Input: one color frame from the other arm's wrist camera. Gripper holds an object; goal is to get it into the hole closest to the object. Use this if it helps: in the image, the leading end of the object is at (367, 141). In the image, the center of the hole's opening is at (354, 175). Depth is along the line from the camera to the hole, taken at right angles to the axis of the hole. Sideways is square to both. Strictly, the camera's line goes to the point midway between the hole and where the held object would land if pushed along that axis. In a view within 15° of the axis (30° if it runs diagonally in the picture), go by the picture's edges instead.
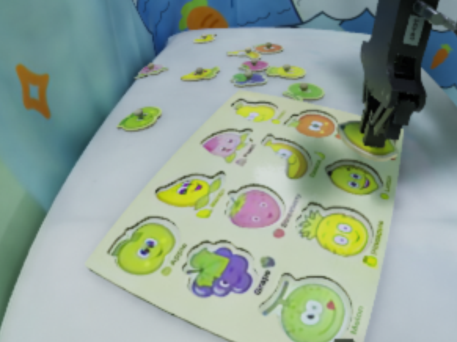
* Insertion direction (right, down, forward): [-0.01, 0.60, 0.80]
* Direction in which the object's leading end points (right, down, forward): [-0.17, 0.55, 0.82]
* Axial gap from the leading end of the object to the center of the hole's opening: 42.1 mm
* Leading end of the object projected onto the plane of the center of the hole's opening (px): (357, 176)
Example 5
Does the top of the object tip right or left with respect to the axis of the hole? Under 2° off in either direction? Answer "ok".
Right
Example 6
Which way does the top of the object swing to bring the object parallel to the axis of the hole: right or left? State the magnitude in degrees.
Left, 10°
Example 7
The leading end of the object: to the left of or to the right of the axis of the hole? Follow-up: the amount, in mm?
Right, 3.1 mm
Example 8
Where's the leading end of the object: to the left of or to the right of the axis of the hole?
Right
